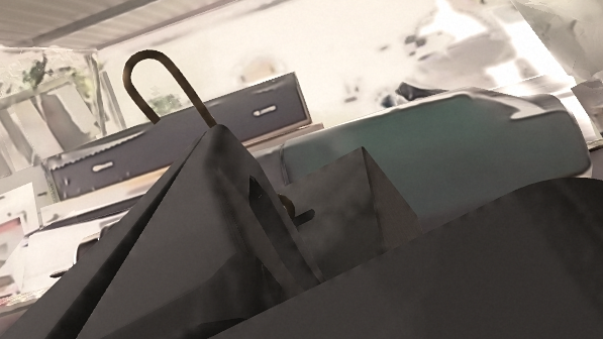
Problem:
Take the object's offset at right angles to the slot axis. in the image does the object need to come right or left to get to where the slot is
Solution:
right
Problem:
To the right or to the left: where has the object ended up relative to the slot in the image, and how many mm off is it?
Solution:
To the left, 2.1 mm
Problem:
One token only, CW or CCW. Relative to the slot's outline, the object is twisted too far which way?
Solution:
CCW
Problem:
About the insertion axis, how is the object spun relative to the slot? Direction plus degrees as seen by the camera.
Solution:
CCW 17°
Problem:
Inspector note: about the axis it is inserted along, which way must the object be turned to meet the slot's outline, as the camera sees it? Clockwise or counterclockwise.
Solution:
clockwise
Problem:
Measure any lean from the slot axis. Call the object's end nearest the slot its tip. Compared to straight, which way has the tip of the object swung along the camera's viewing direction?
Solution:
Toward the camera
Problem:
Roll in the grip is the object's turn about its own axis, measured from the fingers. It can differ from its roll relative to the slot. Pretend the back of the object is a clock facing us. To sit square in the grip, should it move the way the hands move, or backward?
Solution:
It should move the way the hands move, 13°.
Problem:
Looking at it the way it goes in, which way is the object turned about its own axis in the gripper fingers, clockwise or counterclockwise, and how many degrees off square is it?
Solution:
13° counterclockwise
